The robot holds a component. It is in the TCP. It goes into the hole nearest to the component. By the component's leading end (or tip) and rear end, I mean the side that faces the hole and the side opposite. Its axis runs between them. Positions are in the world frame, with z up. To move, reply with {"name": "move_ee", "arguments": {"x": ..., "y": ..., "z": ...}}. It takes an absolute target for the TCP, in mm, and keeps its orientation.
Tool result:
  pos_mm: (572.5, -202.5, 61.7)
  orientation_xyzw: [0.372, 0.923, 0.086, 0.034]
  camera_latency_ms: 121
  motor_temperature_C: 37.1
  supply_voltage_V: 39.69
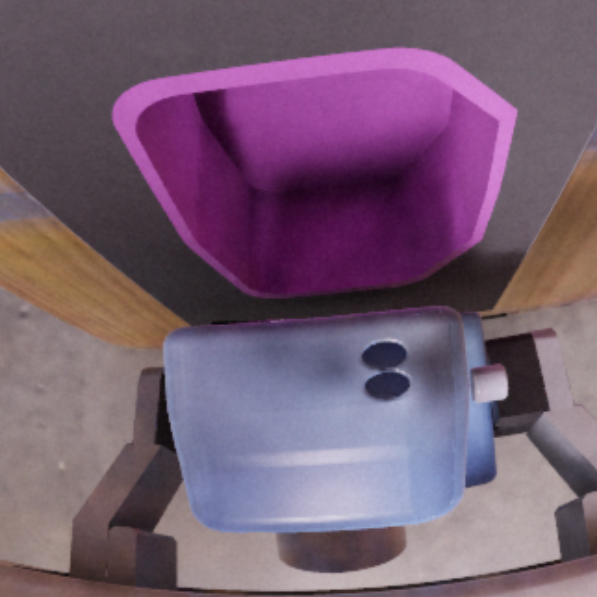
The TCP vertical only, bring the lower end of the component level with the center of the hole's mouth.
{"name": "move_ee", "arguments": {"x": 572.5, "y": -202.5, "z": 46.6}}
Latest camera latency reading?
121 ms
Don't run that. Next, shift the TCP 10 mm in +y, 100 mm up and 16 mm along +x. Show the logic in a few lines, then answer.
Now at (572.5, -202.5, 61.7)
Move by (16.0, 10.0, 100.0)
x: 572.5 + 16.0 = 588.5
y: -202.5 + 10.0 = -192.5
z: 61.7 + 100.0 = 161.7
Answer: {"name": "move_ee", "arguments": {"x": 588.5, "y": -192.5, "z": 161.7}}
